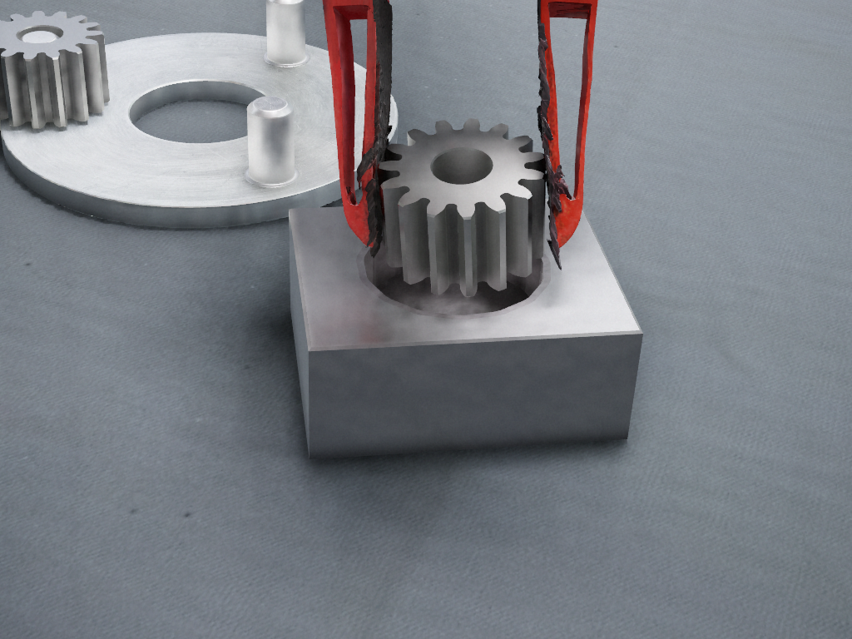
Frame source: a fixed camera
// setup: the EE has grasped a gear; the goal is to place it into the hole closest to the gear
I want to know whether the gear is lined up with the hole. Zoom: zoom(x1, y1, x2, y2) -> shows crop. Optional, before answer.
zoom(320, 60, 660, 400)
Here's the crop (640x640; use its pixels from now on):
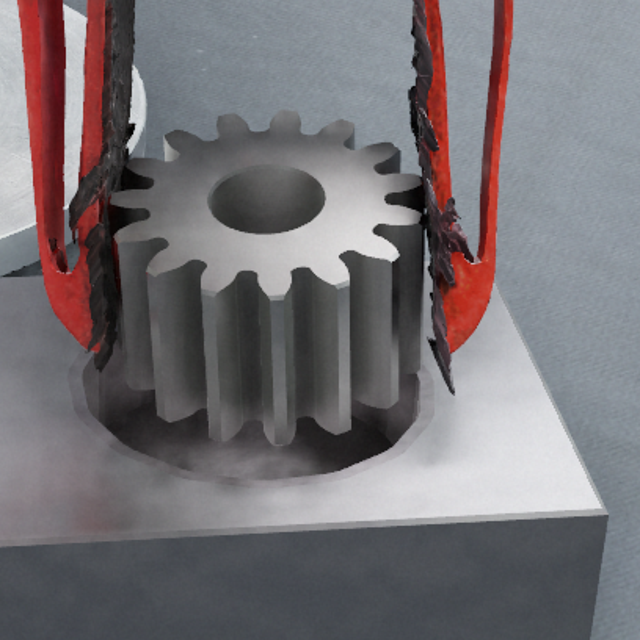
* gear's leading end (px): (271, 347)
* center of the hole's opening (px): (252, 385)
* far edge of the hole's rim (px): (257, 300)
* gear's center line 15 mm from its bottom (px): (268, 261)
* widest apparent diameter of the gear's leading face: 304 px
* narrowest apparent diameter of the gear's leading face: 191 px
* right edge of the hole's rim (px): (422, 395)
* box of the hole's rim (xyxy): [83, 301, 420, 480]
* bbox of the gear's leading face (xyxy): [119, 255, 423, 447]
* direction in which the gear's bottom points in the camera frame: [0.05, 0.74, 0.67]
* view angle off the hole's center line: 58°
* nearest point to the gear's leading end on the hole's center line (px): (253, 358)
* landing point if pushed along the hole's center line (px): (269, 374)
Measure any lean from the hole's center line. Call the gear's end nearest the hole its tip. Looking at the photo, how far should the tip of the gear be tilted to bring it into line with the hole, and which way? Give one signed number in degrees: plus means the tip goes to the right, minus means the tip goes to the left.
-4°
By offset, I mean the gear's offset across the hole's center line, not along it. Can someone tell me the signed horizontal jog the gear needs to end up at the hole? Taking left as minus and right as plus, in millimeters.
-2 mm
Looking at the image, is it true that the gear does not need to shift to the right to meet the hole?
Yes
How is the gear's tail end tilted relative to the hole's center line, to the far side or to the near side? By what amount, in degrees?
near side, 8°
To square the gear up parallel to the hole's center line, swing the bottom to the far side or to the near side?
near side
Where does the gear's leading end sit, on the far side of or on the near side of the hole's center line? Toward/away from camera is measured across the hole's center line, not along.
far side
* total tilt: 9°
